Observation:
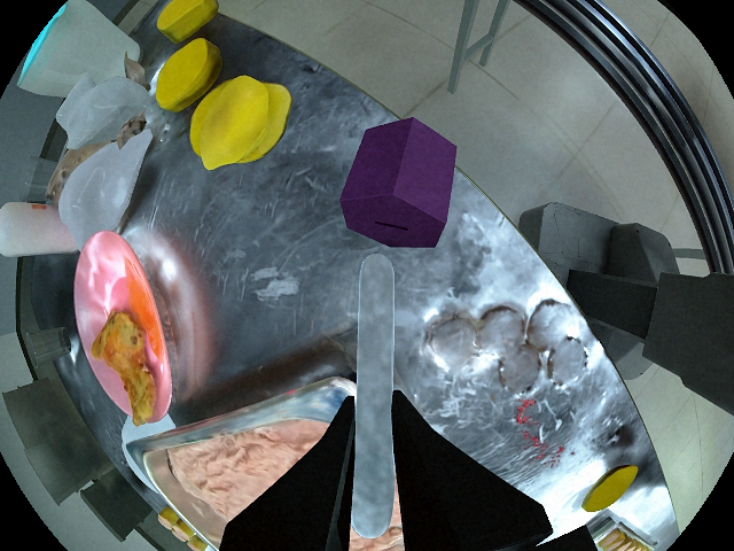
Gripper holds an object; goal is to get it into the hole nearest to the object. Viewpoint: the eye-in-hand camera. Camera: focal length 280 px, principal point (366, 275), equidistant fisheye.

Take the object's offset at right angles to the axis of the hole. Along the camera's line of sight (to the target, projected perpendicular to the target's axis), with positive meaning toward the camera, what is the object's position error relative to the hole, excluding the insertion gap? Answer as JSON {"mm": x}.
{"mm": 2.4}
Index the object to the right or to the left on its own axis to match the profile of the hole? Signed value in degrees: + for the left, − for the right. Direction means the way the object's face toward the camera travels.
1
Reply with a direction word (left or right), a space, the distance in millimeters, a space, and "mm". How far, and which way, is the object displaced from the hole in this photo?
left 3.1 mm
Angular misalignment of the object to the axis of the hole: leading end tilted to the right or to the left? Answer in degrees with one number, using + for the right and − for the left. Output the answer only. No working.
-13
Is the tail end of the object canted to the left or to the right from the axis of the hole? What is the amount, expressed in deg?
right, 13°
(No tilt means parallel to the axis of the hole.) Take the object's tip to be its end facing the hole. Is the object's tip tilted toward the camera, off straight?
No.
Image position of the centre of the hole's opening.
(391, 225)
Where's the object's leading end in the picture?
(377, 254)
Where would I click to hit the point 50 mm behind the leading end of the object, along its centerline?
(375, 364)
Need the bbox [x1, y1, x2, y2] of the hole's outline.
[374, 220, 408, 230]
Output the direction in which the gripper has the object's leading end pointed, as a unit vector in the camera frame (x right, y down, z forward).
[0.03, -0.95, 0.31]
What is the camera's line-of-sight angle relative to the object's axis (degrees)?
67°
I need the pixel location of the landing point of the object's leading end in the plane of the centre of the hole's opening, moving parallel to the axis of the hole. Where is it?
(385, 222)
